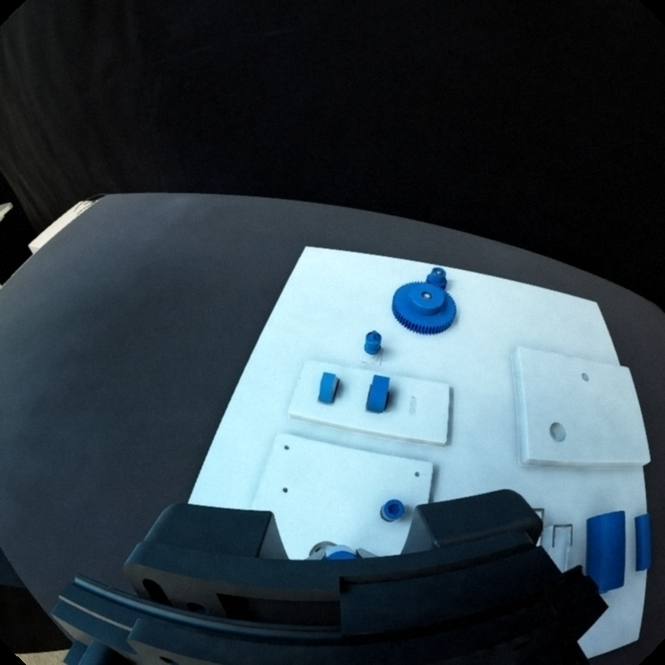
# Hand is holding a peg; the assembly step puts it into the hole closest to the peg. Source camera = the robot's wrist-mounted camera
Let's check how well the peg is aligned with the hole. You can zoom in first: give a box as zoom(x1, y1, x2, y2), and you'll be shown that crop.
zoom(280, 520, 380, 620)
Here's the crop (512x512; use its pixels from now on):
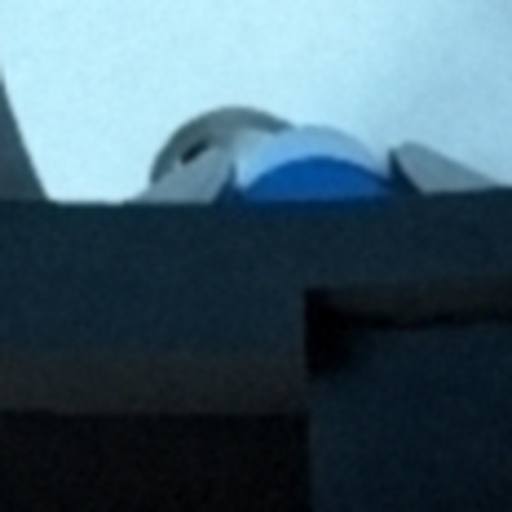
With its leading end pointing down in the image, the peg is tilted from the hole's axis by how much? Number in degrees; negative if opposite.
-4
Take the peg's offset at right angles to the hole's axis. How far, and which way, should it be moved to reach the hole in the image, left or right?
8.6 mm left
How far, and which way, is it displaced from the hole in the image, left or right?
8.6 mm right
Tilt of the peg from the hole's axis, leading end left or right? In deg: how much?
0°
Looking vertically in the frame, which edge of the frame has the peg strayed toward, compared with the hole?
The top edge
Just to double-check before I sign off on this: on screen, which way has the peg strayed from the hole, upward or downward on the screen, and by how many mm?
Upward, 1.0 mm
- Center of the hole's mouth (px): (239, 194)
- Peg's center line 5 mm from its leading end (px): (313, 195)
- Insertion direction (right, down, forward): [0.02, 0.63, 0.77]
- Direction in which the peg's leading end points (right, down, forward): [0.02, 0.58, 0.81]
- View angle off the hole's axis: 3°
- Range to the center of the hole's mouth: 20.6 cm
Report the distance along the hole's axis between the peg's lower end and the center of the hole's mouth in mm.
Unclear from nearly end-on: about 9 to 30 mm. A look from the side would settle it.
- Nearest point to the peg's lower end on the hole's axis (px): (234, 199)
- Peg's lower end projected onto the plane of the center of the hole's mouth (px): (312, 186)
